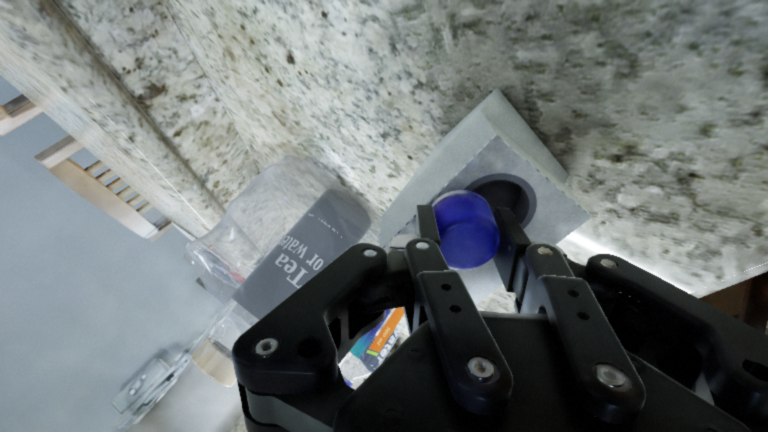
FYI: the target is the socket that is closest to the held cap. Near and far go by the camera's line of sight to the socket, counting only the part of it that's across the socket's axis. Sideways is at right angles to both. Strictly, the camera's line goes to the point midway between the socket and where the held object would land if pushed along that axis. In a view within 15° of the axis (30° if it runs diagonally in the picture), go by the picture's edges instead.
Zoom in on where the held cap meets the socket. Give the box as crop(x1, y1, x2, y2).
crop(350, 80, 600, 330)
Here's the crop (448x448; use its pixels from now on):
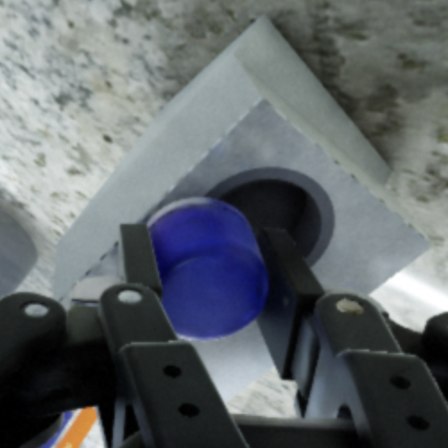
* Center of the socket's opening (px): (259, 232)
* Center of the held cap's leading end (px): (195, 247)
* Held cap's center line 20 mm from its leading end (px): (206, 290)
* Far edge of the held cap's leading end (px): (211, 290)
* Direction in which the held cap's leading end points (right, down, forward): [0.05, -0.52, 0.85]
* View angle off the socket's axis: 35°
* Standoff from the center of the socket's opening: 1.8 mm
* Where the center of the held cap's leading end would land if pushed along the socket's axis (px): (194, 243)
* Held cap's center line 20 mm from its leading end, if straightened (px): (206, 291)
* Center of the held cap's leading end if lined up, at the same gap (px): (261, 236)
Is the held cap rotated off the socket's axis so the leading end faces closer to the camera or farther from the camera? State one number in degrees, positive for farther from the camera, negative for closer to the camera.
1
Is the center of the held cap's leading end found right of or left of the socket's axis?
Left
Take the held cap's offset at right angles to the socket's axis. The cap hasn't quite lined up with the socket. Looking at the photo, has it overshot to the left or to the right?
It has overshot to the left.
